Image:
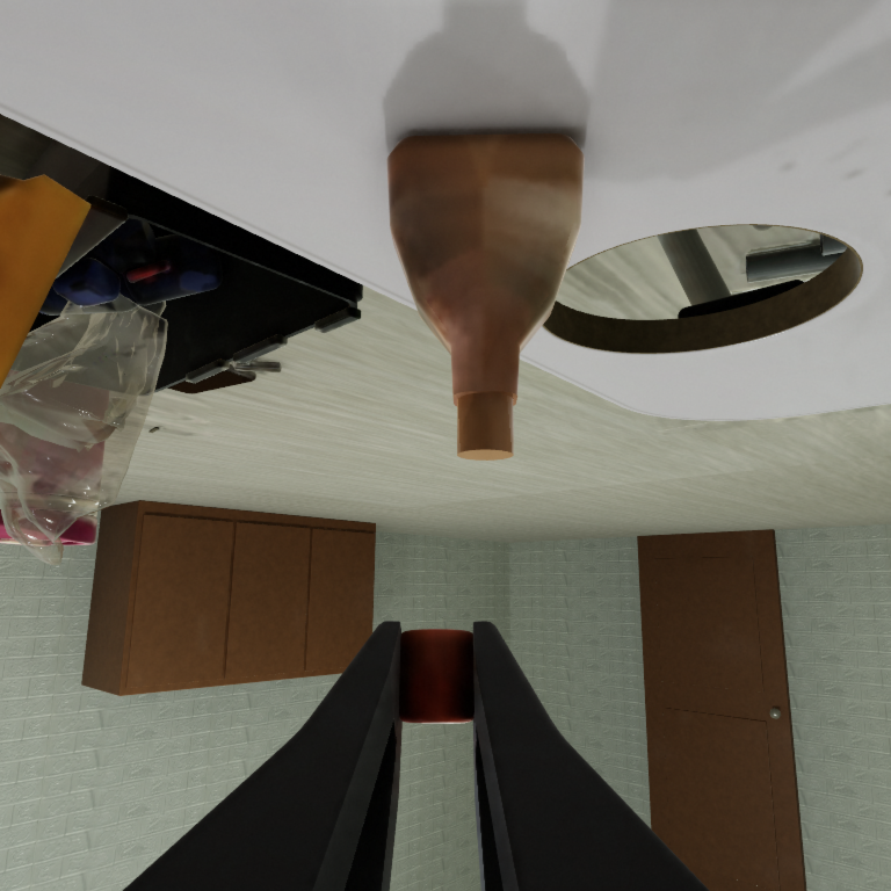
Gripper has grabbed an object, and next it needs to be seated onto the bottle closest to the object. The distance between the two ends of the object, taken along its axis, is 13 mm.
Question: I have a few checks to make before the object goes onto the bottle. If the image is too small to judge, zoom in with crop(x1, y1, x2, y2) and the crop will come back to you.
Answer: crop(240, 370, 620, 750)
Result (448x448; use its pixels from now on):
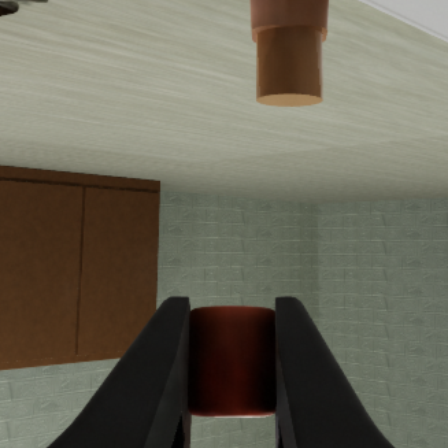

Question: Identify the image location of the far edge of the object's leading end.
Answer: (234, 313)

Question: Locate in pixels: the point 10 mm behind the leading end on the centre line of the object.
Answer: (232, 388)

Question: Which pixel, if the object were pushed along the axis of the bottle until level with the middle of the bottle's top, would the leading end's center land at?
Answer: (235, 104)

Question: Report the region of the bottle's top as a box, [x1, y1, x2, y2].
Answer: [256, 93, 322, 106]

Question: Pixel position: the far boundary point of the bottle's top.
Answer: (288, 106)

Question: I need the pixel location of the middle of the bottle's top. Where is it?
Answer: (289, 100)

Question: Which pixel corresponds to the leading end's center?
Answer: (232, 309)

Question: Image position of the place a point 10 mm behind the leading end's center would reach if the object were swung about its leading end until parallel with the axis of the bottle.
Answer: (231, 387)

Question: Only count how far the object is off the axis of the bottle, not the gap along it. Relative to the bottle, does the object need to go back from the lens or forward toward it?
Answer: Forward toward the lens, 2.8 mm.

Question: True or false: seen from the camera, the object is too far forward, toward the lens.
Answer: False

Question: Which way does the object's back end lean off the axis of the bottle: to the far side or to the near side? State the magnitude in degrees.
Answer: Near side, 9°
